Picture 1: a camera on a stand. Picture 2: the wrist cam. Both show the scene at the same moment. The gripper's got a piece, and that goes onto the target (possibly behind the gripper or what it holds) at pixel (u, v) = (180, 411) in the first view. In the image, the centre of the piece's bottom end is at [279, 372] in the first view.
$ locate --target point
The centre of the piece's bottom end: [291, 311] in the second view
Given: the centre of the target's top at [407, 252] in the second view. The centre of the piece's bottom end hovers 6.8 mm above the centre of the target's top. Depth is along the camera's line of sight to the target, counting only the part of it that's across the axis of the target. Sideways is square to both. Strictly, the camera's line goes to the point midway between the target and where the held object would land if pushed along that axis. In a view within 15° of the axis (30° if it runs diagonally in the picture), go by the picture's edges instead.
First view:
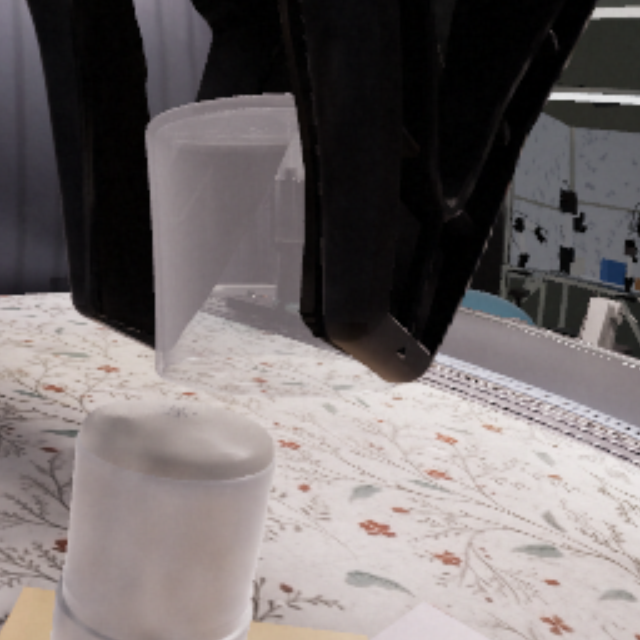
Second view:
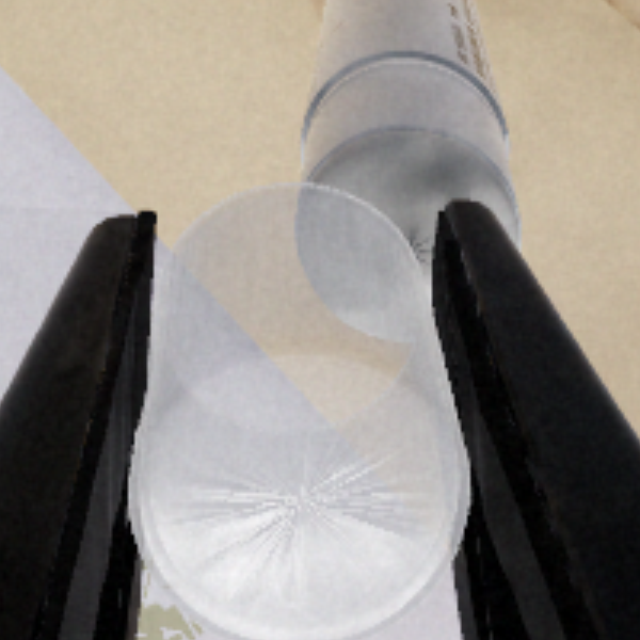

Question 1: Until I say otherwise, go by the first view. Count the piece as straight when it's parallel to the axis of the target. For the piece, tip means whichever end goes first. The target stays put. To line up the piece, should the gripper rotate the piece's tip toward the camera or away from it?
Rotate the tip 3° away from the camera.

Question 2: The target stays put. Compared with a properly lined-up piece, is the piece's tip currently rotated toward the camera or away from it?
The tip is rotated 3° toward the camera.

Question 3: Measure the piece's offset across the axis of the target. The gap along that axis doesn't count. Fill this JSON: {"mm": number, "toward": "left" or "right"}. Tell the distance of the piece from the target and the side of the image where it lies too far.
{"mm": 10.4, "toward": "right"}

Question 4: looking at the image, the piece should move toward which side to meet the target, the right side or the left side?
the left side

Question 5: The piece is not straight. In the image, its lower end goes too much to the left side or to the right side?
right

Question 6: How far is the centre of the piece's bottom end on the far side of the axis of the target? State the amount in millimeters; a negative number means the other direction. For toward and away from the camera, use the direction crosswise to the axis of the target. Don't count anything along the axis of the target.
-4.8
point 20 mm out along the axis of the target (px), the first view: [191, 230]
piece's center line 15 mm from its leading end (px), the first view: [275, 221]
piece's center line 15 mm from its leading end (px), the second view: [296, 414]
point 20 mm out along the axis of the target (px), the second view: [412, 378]
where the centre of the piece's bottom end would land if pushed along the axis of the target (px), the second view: [296, 273]
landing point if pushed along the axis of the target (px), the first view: [271, 436]
